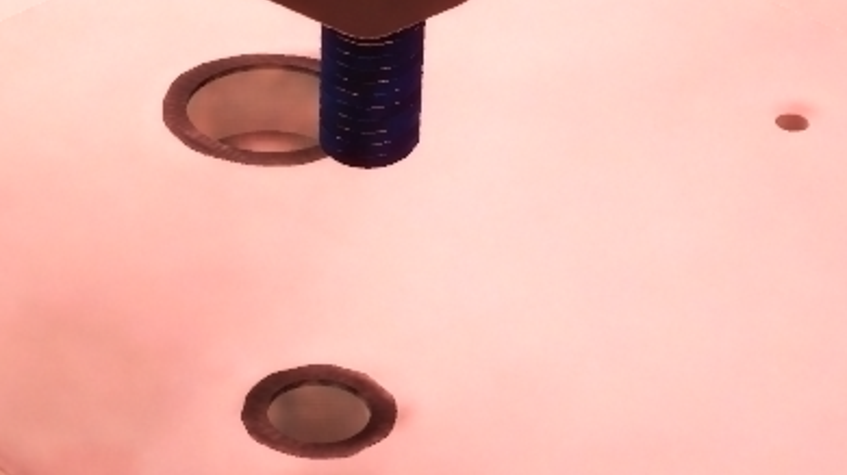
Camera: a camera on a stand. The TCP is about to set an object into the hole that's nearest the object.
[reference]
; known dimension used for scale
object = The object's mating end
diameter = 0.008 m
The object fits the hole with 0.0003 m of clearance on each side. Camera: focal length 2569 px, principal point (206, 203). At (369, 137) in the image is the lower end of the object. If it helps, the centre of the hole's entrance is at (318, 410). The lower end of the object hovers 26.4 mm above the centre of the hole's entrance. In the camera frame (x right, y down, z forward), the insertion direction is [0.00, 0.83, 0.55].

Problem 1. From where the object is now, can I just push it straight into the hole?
Not yet. Swing the object's tail end 10 deg away from the camera, pivoting on its bottom. Move the object 3.4 mm left and 1.7 mm toward the camera. Then slide it straight in.
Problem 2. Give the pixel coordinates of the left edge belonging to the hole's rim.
(266, 408)
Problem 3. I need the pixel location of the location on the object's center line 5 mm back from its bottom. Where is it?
(370, 90)
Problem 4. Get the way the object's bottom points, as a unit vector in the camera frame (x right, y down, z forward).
[0.02, 0.73, 0.69]
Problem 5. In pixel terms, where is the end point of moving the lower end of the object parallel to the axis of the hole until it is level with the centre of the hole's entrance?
(358, 399)
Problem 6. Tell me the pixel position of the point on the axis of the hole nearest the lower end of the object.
(326, 147)
